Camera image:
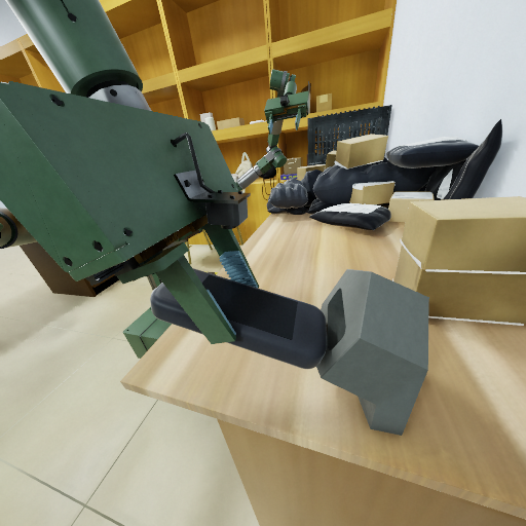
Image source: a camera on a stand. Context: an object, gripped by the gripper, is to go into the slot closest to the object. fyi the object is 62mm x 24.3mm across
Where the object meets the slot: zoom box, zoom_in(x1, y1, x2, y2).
zoom_in(150, 200, 440, 490)
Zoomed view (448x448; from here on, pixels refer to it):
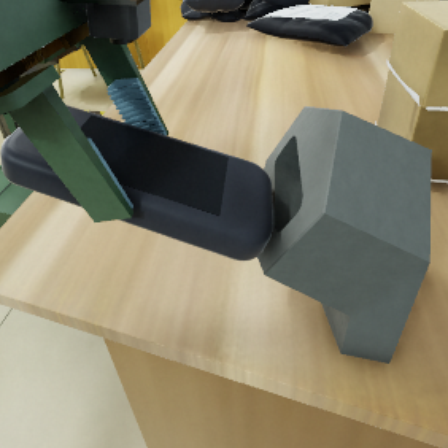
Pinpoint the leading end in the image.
(268, 213)
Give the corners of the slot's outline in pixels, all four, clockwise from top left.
(295, 131), (304, 205), (275, 237), (274, 160)
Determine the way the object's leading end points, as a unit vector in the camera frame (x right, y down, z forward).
[0.95, 0.28, -0.11]
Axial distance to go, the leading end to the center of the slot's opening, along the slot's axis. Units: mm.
3.7 mm
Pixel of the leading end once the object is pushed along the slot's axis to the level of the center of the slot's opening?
(274, 216)
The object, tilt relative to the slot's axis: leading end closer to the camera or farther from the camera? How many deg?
5° closer
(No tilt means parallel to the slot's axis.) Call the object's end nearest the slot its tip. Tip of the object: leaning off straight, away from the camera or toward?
Toward
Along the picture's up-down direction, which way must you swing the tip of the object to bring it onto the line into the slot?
Downward
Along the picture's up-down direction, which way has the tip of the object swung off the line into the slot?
Upward
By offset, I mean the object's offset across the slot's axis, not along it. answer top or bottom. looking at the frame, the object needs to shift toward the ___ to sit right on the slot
top
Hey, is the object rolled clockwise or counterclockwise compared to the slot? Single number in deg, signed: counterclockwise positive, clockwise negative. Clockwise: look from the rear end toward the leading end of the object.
0
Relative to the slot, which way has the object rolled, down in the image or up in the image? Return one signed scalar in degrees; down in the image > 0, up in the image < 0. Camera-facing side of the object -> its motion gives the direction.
0
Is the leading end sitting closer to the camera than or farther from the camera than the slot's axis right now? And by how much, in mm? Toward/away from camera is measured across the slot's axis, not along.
Hard to tell from this view: probably between 13.0 mm closer and 2.0 mm closer. I'd look again from closer, or from another side.
